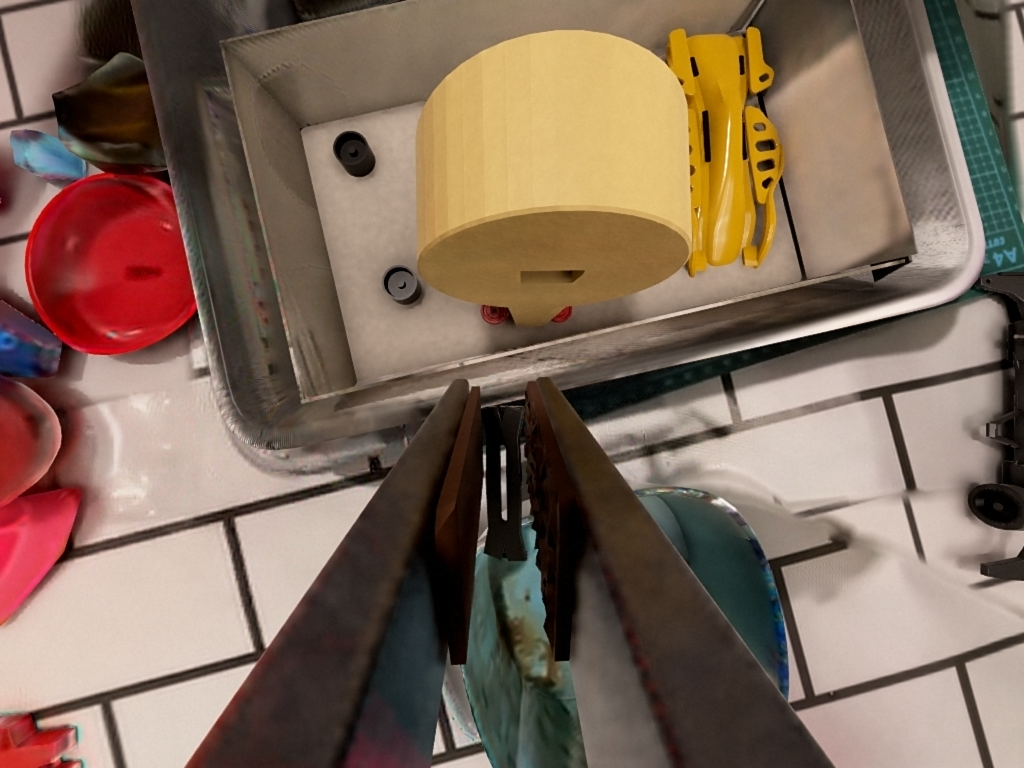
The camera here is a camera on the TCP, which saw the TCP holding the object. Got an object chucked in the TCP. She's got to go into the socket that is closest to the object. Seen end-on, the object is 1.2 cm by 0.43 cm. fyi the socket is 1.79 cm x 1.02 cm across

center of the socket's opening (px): (548, 277)
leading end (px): (504, 405)
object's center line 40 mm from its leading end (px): (506, 557)
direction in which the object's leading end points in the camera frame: [-0.02, -1.00, 0.00]
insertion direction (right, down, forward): [-0.02, -1.00, 0.02]
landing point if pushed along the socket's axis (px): (501, 275)
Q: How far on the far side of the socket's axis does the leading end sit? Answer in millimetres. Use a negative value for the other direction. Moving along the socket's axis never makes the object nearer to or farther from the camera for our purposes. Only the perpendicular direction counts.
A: -3.1
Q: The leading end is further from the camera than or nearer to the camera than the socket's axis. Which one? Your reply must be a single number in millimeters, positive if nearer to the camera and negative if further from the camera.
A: 3.1
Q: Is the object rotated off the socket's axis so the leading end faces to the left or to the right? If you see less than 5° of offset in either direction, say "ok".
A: ok
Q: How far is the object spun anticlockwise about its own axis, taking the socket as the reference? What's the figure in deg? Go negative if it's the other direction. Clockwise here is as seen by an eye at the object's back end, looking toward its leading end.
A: 21
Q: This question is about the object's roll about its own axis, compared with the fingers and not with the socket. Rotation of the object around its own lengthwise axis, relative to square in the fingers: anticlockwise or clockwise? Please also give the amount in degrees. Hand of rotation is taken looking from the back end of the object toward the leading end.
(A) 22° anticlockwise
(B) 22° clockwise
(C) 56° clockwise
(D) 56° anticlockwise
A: A
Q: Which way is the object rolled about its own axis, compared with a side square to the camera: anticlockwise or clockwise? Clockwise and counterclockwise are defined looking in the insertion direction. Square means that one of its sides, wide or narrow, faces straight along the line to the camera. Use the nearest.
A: anticlockwise
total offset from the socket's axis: 13.0 mm
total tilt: 1°
